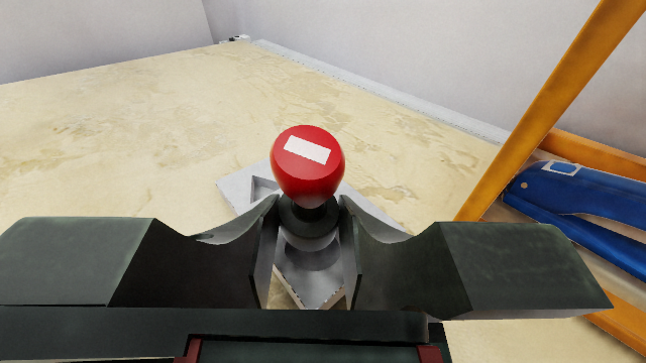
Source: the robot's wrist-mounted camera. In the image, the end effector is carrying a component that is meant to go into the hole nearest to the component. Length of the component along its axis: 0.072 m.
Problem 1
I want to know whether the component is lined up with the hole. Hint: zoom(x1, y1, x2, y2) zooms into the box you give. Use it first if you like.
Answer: zoom(200, 20, 490, 310)
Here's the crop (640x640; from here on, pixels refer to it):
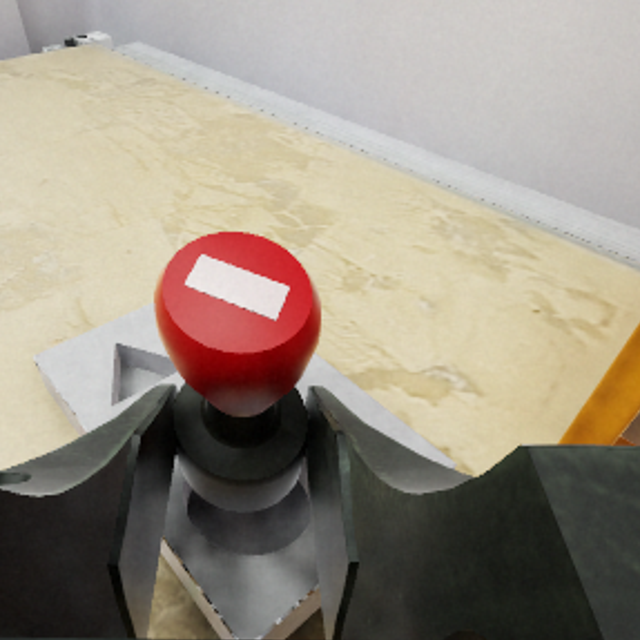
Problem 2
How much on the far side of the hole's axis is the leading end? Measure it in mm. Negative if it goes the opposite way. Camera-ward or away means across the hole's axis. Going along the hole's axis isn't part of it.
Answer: 10
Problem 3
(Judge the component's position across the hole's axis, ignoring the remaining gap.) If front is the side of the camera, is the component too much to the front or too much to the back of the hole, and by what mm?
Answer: Too much to the back, 10 mm.
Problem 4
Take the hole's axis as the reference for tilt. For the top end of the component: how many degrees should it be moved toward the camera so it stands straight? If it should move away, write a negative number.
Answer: -11°
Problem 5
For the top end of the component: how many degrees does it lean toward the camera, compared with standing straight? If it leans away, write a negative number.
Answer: +11°
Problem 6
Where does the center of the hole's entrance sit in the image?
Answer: (248, 490)
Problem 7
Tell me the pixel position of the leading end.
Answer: (239, 449)
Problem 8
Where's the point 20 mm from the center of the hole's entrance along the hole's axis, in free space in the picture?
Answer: (246, 450)
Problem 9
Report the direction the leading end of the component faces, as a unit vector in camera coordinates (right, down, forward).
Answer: [-0.02, 0.57, 0.82]
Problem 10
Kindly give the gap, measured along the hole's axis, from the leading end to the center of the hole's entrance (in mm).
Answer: 7 mm
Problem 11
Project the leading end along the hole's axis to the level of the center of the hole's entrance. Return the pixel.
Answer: (240, 462)
